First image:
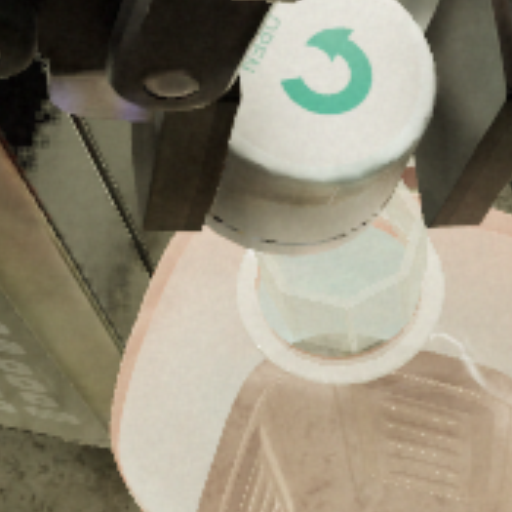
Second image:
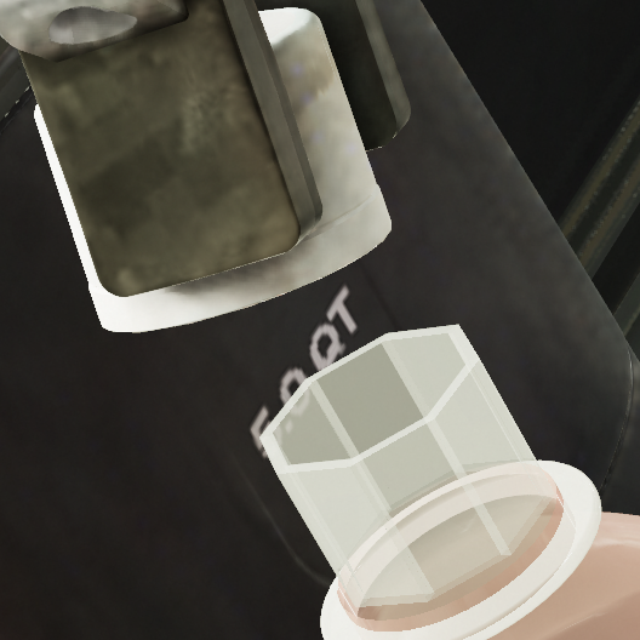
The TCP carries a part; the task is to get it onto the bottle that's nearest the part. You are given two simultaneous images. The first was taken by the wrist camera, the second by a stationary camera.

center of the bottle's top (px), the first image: [338, 227]
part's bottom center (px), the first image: [283, 149]
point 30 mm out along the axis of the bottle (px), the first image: [321, 121]
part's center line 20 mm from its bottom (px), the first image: [308, 78]
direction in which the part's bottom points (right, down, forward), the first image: [-0.02, 0.32, 0.95]
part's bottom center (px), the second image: [247, 275]
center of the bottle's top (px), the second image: [369, 397]
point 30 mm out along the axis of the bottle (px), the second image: [232, 159]
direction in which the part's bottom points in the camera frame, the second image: [0.30, 0.93, 0.23]
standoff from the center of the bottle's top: 20 mm
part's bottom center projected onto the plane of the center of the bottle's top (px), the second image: [339, 435]
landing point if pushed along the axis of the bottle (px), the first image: [298, 217]
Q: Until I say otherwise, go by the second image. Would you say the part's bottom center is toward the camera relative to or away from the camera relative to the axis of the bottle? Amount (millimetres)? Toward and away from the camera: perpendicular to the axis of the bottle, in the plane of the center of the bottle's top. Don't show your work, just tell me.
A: toward, 4 mm
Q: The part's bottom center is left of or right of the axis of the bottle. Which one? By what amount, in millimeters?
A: left, 4 mm
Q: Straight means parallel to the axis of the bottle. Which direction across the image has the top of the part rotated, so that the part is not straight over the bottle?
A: Right
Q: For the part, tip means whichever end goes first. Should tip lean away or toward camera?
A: away
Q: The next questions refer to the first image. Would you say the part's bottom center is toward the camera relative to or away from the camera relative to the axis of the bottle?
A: away
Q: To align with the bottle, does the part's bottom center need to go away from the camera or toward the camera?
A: toward
